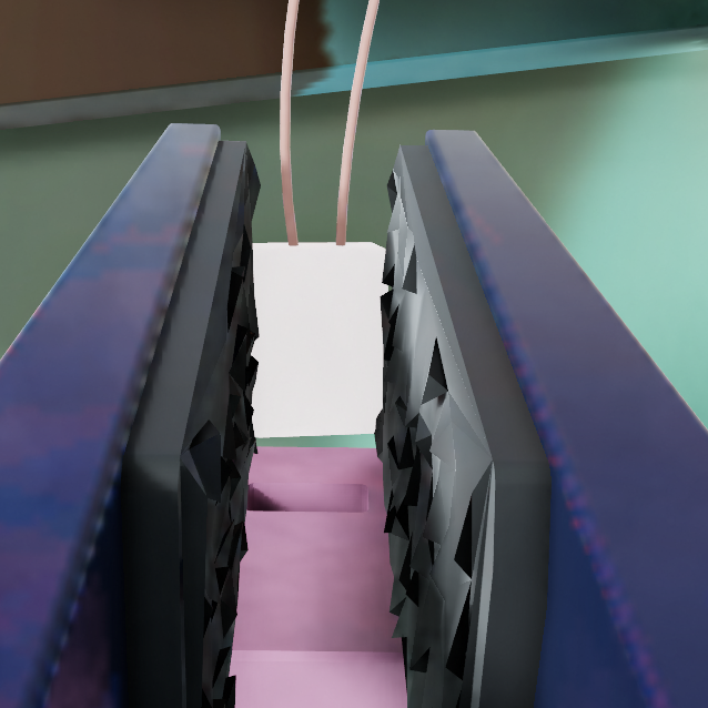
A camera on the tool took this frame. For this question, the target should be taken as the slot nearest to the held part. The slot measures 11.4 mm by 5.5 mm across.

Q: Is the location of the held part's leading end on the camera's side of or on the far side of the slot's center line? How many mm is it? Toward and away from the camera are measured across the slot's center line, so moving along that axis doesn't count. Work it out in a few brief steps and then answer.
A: Leading end at (313, 429), slot at (307, 497)
Gap along the axis ≈ 13.1 mm
Pushed straight in, it lands at (313, 572)
Its miss has a component of 74.7 px towards the camera
Scale that way ≈ 5.84 px/mm
Offset = 74.7 / 5.84 = 12.8 mm
Answer: Camera's side, 12.8 mm
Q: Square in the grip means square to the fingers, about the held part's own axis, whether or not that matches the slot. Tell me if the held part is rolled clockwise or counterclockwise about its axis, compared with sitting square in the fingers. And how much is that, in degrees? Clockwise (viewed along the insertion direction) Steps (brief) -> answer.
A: Across its leading end, its midline runs from (246, 432) to (378, 427)
Square in the fingers, that would run from (246, 429) to (380, 430)
So it's rolled about 10° counterclockwise
Answer: Counterclockwise, 10 deg
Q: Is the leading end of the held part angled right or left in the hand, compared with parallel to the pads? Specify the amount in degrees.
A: 0 deg
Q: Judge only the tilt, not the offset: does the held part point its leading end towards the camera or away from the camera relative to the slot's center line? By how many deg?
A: Towards, 11 deg
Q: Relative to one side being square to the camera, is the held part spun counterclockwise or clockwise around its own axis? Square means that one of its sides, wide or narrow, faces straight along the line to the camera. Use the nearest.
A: Counterclockwise
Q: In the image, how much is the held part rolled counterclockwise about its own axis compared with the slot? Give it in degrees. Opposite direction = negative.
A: +12
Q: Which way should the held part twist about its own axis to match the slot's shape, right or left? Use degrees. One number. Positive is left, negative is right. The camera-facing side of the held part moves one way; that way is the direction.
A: +12
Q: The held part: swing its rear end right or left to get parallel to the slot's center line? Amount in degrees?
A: Left, 1 deg
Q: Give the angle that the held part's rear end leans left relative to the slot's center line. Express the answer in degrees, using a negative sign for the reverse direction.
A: -1
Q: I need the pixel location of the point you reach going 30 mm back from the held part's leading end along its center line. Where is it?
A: (319, 35)
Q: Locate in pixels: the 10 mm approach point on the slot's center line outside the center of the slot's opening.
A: (307, 399)
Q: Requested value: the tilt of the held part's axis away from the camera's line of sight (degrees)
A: 75 deg
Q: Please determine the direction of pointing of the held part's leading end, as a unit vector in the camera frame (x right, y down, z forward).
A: [-0.02, 0.97, 0.22]
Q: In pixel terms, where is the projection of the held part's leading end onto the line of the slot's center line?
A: (307, 366)
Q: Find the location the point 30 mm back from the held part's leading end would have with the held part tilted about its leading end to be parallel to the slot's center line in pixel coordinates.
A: (314, 39)
